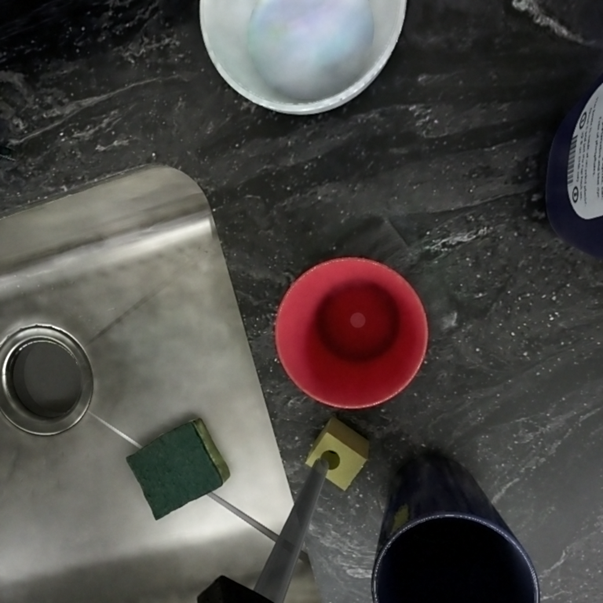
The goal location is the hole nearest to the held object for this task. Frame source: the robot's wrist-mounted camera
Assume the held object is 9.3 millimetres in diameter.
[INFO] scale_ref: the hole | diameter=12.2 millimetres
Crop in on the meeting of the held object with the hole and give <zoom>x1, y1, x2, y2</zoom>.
<zoom>270, 400, 370, 500</zoom>
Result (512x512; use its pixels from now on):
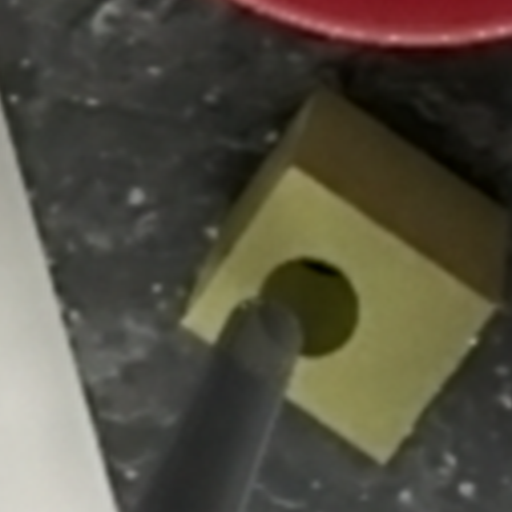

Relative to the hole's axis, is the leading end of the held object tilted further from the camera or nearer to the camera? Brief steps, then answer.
If it were straight, the held object would be seen about 21° from end-on
It's seen about 13° from end-on
Its back end leans 21 - 13 = 8° nearer to the camera, so its leading end points further from the camera
Final answer: Further

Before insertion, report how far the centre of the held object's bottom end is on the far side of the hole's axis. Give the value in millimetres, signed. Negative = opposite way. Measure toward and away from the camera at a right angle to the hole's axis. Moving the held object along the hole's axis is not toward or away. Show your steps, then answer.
Leading end at (261, 337), hole at (308, 307)
Gap along the axis ≈ 8.6 mm
Pushed straight in, it lands at (270, 312)
Its miss has a component of 16.9 px further from the camera
Scale that way ≈ 8.15 px/mm
Offset = 16.9 / 8.15 = 2.1 mm
Final answer: 2.1
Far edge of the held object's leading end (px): (249, 375)
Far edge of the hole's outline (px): (293, 355)
